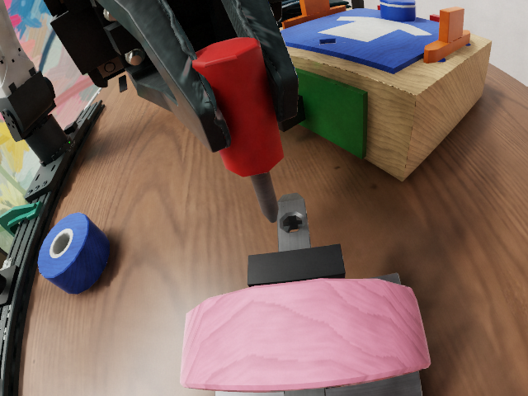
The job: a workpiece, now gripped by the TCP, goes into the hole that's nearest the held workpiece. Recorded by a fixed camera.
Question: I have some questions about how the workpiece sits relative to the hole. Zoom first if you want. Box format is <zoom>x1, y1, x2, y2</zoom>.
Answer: <zoom>230, 140, 380, 290</zoom>
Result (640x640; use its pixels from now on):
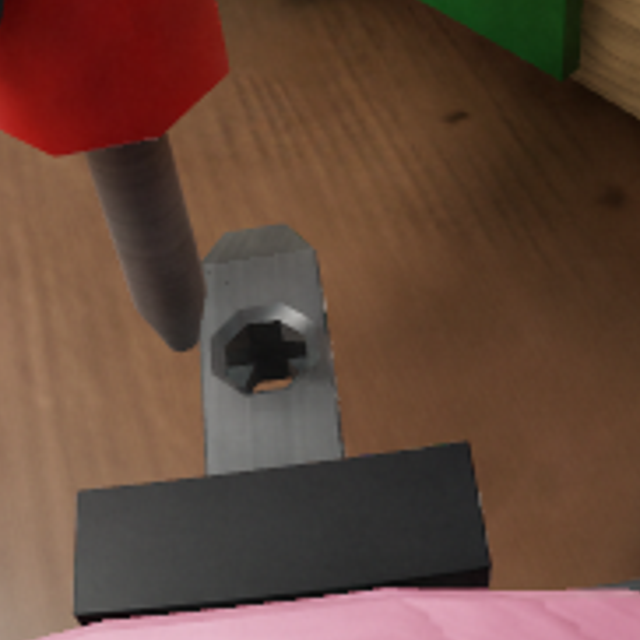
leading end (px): (183, 341)
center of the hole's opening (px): (264, 348)
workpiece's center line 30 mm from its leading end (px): (94, 38)
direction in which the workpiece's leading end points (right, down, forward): [0.20, 0.66, 0.73]
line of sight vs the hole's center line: 36 degrees
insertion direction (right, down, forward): [0.22, 0.65, 0.73]
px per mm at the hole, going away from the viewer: 9.7
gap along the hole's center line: 6.5 mm
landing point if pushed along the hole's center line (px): (198, 386)
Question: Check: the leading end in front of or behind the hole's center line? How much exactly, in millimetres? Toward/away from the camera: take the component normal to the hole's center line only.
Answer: in front, 2.0 mm
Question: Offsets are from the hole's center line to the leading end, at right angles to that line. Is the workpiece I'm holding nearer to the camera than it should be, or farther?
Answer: It's nearer than it should be.
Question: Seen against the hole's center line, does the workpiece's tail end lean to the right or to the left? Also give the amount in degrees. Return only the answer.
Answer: right, 1 degree
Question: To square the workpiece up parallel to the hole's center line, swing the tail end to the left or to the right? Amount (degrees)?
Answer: left, 1 degree
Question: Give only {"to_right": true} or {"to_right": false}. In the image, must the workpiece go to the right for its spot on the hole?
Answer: {"to_right": true}
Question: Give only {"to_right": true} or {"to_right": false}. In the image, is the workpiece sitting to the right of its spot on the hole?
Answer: {"to_right": false}
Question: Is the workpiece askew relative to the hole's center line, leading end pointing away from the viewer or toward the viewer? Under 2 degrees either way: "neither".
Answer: neither
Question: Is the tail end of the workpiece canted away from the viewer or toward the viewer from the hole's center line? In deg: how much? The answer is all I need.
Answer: away, 1 degree
